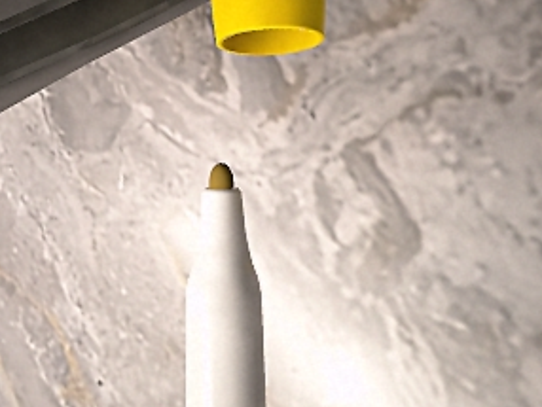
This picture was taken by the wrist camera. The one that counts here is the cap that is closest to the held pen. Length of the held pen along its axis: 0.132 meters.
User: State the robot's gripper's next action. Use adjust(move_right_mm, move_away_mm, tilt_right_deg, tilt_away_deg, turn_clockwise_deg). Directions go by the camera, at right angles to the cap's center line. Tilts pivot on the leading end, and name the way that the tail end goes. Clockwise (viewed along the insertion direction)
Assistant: adjust(5.5, -2.8, 1, -11, 0)
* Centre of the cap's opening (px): (270,42)
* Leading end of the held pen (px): (221,162)
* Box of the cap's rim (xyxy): [222, 28, 318, 54]
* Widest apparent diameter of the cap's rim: 96 px
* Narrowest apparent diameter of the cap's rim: 25 px
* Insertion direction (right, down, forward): [-0.04, -0.99, 0.10]
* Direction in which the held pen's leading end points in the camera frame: [-0.02, -1.00, -0.10]
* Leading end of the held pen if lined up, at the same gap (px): (275,156)
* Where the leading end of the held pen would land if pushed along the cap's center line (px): (216,51)
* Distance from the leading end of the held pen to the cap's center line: 6.1 mm
